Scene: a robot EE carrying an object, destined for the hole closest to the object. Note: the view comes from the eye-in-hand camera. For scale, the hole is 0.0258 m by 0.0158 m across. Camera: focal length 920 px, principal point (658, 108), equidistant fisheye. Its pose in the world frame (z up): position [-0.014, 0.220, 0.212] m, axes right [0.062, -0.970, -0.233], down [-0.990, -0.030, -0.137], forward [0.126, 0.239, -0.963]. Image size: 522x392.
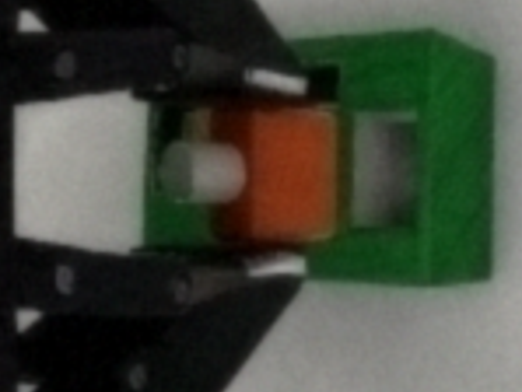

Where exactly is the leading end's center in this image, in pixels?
(315, 175)
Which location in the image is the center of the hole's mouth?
(382, 170)
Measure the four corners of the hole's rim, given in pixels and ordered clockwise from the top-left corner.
(353, 111), (416, 109), (413, 231), (349, 229)
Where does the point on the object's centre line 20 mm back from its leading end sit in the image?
(243, 173)
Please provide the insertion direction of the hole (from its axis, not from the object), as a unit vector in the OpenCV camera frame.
[0.23, 0.14, 0.96]
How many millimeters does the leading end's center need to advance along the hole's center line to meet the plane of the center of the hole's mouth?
26.2 mm
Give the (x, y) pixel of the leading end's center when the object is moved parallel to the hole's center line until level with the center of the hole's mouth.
(382, 183)
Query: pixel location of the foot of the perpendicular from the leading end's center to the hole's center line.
(315, 159)
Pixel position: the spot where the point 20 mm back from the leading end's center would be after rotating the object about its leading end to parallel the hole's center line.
(252, 166)
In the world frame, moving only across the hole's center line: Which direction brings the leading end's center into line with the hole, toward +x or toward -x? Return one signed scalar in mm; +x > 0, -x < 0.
3.0
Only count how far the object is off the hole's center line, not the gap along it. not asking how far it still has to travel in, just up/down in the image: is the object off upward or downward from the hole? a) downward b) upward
a
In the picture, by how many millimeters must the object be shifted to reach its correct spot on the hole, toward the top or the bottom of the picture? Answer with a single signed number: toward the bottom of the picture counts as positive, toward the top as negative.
-3.0 mm
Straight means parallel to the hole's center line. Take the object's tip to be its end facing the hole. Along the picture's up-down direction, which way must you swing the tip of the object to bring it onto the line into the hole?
Downward
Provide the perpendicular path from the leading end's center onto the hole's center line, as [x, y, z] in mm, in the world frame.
[3.0, 0.3, 0.0]
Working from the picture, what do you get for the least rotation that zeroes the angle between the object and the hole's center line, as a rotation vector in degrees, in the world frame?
[6, 4, 0]
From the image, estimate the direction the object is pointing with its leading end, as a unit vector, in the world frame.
[0.07, -0.11, -0.99]
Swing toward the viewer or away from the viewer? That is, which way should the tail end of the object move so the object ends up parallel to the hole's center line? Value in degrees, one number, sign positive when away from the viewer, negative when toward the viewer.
-6.1
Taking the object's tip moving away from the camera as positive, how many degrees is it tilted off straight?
-6.1°
